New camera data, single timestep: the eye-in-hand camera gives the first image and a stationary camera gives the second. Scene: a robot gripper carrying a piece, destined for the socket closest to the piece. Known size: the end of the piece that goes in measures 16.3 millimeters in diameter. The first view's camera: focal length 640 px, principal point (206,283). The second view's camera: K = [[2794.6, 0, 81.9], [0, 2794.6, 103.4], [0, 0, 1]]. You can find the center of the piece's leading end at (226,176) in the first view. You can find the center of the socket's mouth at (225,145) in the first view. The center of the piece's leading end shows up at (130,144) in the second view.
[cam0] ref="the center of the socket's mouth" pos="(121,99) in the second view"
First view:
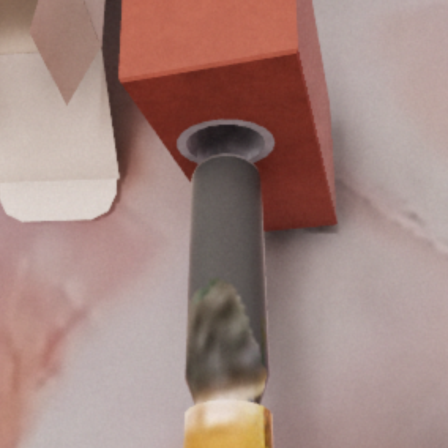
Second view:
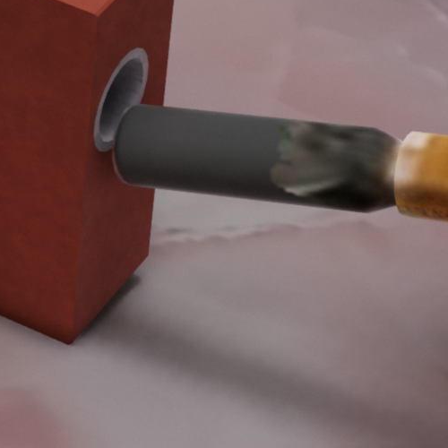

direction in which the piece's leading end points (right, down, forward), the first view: [0.02, -0.84, 0.54]
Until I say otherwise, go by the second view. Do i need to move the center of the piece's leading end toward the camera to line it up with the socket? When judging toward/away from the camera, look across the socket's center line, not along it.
yes
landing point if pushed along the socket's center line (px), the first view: (226,162)
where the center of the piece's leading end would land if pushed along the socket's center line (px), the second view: (113,137)
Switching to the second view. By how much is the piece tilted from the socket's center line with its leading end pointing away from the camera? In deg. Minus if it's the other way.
7.7
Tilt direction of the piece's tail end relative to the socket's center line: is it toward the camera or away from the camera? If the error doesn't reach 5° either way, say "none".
toward
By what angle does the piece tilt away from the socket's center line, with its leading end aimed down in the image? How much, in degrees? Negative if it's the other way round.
14.0
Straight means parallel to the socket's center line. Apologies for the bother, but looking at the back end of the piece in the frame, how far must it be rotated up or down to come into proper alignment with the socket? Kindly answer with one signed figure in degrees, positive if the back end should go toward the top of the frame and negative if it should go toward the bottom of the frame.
-14.0°
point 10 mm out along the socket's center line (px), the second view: (166,117)
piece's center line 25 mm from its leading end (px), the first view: (226,264)
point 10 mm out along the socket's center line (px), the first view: (225,185)
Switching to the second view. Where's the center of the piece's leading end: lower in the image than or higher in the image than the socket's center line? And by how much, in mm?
7.5 mm lower
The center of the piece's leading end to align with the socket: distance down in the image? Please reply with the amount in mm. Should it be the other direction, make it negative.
-7.5
